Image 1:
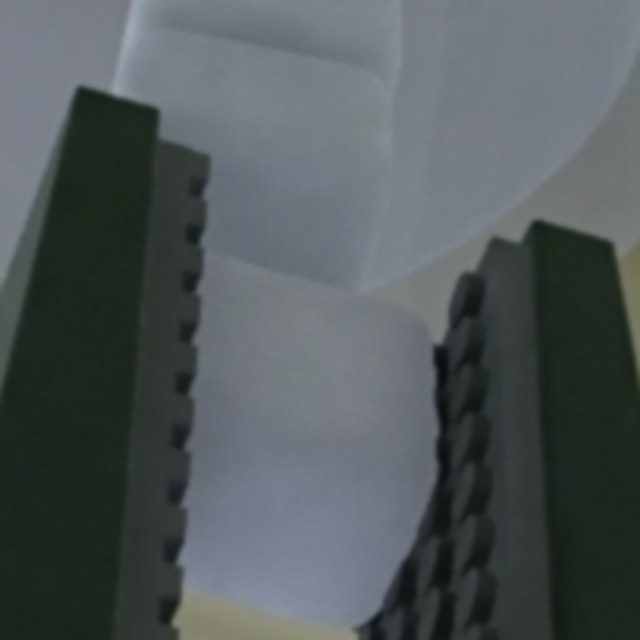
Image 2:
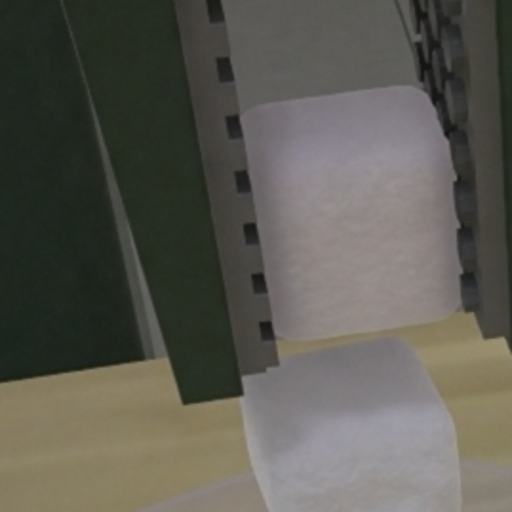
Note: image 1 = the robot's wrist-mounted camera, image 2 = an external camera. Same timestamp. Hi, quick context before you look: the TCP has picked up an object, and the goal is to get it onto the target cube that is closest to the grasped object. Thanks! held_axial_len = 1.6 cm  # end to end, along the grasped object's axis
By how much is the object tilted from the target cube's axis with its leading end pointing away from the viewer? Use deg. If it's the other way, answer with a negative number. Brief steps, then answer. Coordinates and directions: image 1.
If it were straight, the object would be seen about 36° from end-on
It's seen about 37° from end-on
Its rear end leans 37 - 36 = 1° away from the viewer, so its leading end points toward the viewer
=> -1
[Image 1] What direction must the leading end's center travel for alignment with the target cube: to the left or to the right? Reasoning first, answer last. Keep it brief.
Leading end at (271, 346), target cube at (232, 266)
Gap along the axis ≈ 7.5 mm
Pushed straight on, it lands at (273, 268)
Its miss has a component of 41.6 px to the right
Scale that way ≈ 17.46 px/mm
Offset = 41.6 / 17.46 = 2.4 mm
=> left
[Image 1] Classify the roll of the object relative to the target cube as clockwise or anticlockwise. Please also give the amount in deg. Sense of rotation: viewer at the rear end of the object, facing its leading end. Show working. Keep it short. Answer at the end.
Across its leading end, its midline runs from (138, 309) to (404, 383)
Matched to the target cube, that would run from (135, 318) to (407, 374)
So it's rolled about 5° clockwise
=> clockwise, 5 degrees
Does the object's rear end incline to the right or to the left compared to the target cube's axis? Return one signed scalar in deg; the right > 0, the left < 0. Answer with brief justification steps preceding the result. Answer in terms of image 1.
Leading end at (271, 346)
10 mm back along its center line: (267, 459)
If it were straight, that would be at (269, 457)
The difference has a component of 1.5 px to the left
At about 18.73 px/mm, that's 1.5 / 18.73 = 0.1 mm
Its rear end leans asin(0.1 / 10) = 1° that way, so its leading end points to the right
=> -1
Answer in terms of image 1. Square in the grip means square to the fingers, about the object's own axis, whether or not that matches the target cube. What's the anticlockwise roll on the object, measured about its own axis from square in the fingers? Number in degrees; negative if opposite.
1
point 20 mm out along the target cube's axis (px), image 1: (223, 484)
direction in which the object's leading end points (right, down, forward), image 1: [0.07, -0.57, 0.82]
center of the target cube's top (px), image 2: (342, 386)
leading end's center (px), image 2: (360, 302)
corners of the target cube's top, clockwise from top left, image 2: (238, 356), (404, 323), (452, 417), (274, 456)
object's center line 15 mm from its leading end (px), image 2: (340, 135)
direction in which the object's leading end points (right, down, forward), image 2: [0.01, 0.74, 0.67]
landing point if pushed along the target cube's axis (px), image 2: (368, 378)
